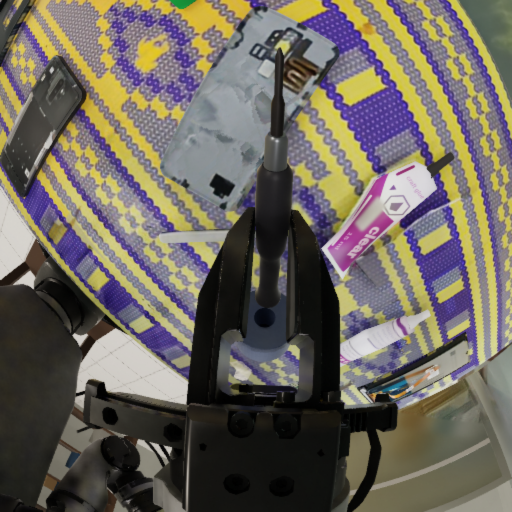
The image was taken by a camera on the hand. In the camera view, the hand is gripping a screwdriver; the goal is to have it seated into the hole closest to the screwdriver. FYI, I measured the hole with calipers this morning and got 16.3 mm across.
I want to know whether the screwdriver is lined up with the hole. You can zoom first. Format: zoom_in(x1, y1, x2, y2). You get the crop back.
zoom_in(190, 230, 320, 360)
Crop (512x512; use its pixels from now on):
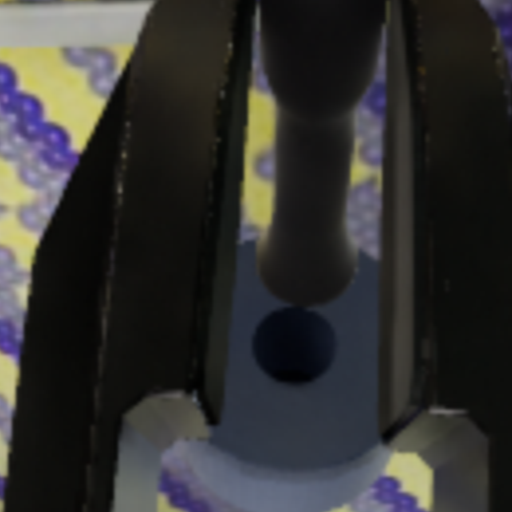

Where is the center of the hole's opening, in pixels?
[294, 344]

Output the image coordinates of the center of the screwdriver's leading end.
[306, 263]

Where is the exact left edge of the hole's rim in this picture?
[252, 340]

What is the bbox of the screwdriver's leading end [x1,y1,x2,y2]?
[255, 220, 356, 309]

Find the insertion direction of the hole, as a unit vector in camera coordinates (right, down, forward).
[-0.01, 0.61, 0.79]

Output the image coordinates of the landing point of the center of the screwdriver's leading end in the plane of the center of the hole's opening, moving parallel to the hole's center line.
[296, 366]

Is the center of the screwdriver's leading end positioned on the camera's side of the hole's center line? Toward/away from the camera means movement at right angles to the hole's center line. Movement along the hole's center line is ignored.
yes

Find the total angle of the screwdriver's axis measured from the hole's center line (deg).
1°
